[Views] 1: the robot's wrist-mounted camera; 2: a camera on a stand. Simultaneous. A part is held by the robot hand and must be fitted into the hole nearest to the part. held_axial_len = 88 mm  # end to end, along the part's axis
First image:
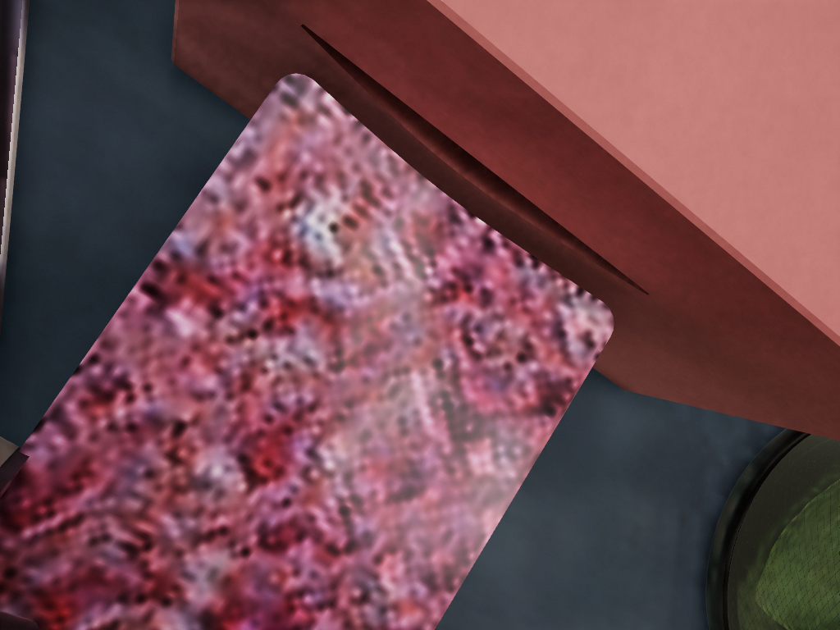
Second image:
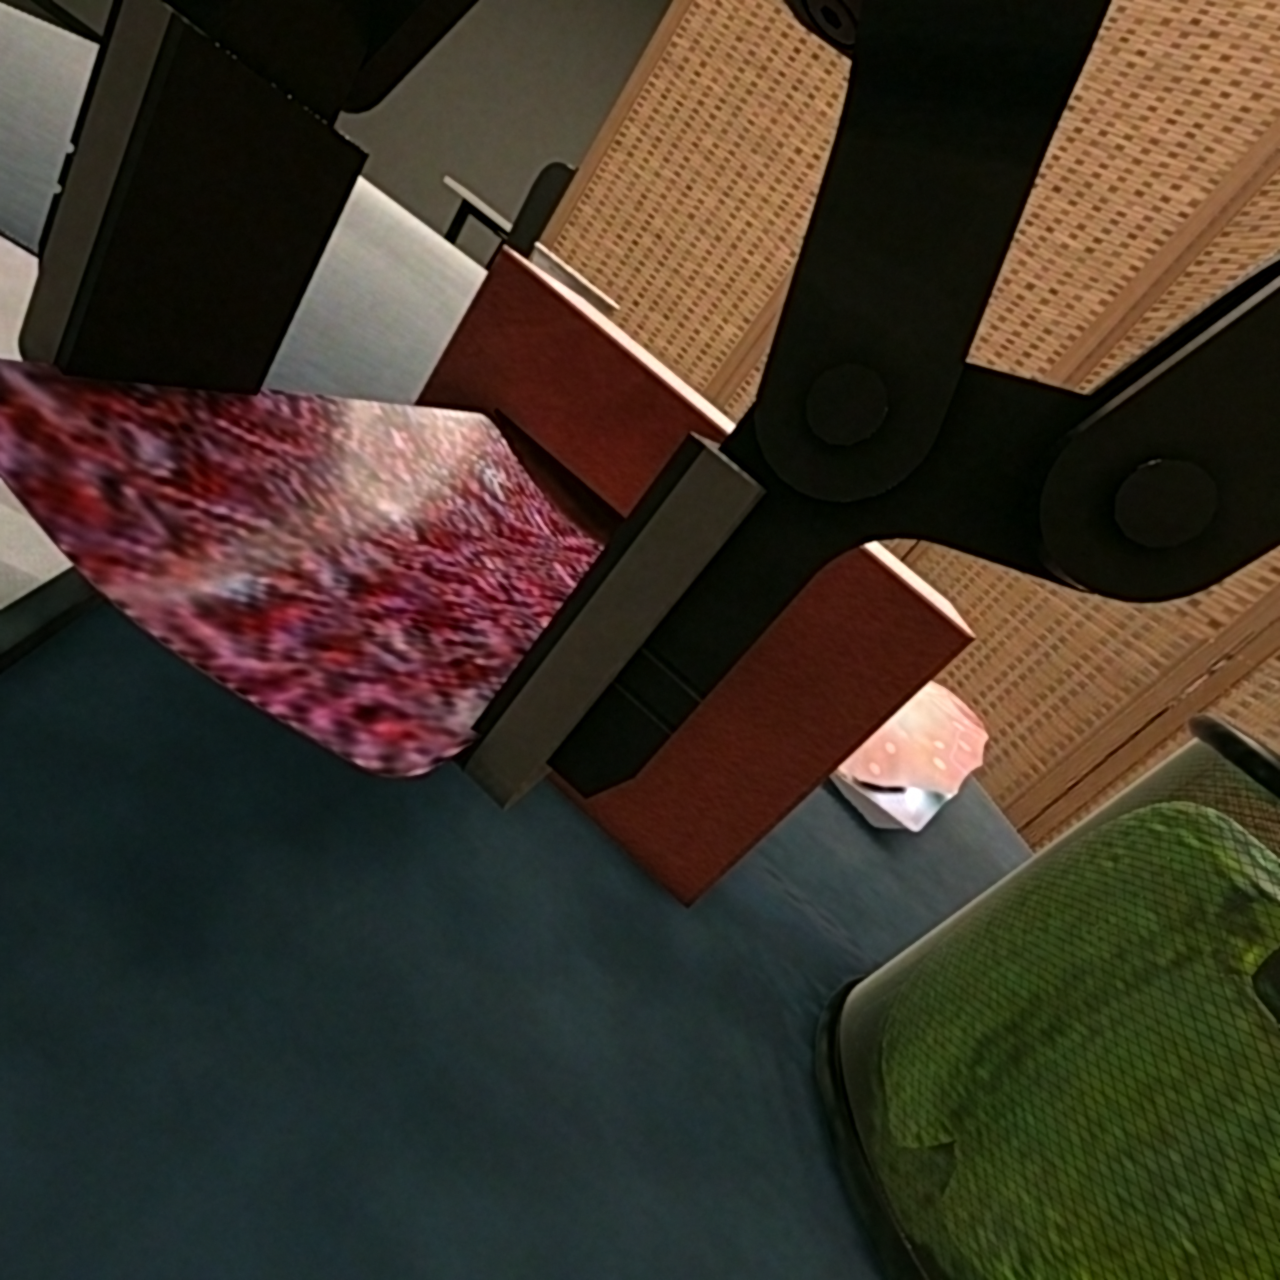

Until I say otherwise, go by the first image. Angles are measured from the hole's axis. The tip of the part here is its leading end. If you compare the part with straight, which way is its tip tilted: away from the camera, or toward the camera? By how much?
Toward the camera, 2 degrees

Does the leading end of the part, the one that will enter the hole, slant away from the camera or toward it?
toward

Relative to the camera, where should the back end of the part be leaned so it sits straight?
Toward the camera
